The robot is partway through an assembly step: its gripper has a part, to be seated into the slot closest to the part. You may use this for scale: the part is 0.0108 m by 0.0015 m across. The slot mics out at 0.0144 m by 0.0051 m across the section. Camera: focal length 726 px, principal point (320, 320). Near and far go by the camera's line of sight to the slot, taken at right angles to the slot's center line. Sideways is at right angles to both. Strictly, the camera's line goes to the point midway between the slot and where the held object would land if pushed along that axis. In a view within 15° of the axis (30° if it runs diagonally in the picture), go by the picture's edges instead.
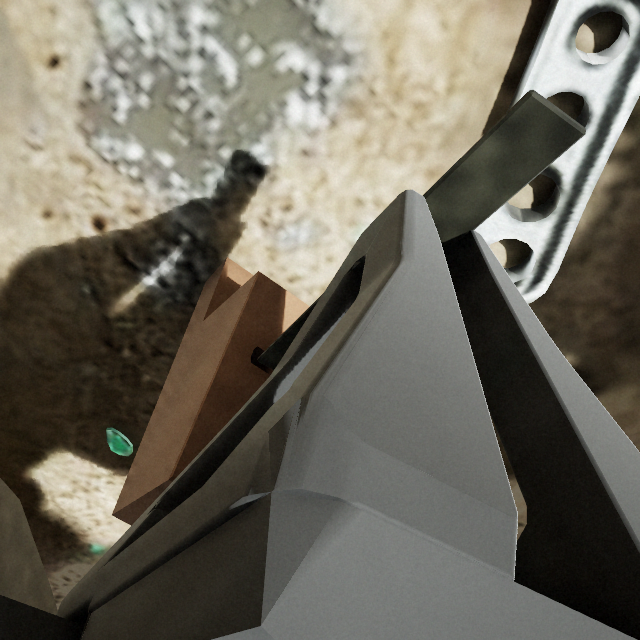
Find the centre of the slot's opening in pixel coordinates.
(276, 369)
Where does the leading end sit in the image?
(277, 370)
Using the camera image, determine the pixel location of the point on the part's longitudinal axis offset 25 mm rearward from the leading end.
(336, 316)
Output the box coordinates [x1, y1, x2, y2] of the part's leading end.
[256, 357, 298, 382]
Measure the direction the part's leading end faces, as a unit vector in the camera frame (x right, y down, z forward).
[-0.51, 0.48, 0.71]
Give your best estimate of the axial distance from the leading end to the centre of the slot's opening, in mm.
6.8
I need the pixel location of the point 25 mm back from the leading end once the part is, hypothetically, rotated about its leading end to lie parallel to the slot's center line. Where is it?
(344, 323)
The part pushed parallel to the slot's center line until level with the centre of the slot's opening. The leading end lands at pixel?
(261, 381)
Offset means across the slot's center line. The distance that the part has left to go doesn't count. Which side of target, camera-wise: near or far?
Near.
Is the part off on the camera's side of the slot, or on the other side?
the camera's side
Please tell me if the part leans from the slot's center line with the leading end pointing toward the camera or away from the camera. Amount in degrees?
1.0° away
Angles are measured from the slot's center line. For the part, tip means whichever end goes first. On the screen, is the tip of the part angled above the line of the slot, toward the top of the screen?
No
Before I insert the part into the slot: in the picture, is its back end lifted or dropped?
Lifted
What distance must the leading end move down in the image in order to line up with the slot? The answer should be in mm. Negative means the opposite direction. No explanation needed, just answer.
-0.3
